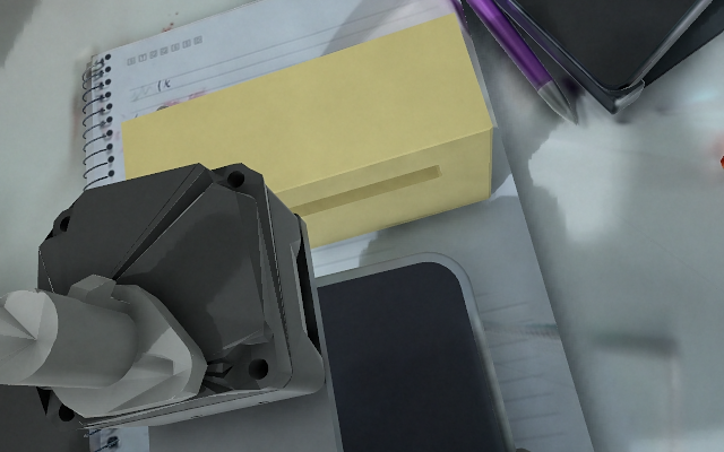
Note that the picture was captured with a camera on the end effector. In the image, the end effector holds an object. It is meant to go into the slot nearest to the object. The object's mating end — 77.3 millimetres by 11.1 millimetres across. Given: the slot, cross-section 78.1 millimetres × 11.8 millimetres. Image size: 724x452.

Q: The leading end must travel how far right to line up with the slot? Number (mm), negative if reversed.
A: 0.4

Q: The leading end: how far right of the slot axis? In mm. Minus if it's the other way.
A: -0.4

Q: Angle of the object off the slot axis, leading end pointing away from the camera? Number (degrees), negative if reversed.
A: -4

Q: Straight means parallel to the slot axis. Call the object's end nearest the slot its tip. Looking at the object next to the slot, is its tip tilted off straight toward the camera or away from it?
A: Its tip is tilted off toward the camera.

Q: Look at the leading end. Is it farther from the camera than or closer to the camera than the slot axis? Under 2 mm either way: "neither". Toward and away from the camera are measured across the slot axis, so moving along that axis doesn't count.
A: neither

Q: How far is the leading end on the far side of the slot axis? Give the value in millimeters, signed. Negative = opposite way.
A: -0.5

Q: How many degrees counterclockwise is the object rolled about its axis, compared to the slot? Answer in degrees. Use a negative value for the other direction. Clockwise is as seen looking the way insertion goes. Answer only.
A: -1

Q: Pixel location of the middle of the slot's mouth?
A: (338, 200)

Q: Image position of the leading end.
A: (352, 270)

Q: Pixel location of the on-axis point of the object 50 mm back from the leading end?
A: (383, 417)

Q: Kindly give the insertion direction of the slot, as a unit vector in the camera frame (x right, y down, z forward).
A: [-0.21, -0.92, 0.32]

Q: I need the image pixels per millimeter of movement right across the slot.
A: 2.7

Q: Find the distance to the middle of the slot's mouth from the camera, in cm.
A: 20.0 cm

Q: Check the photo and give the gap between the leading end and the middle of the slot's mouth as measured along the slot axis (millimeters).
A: 27.5 mm

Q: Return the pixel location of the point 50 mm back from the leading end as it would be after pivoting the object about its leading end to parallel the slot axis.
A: (384, 417)

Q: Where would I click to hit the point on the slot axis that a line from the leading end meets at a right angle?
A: (353, 270)

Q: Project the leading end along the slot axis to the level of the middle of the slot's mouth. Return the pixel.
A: (337, 200)

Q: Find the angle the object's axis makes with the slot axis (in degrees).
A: 4 deg
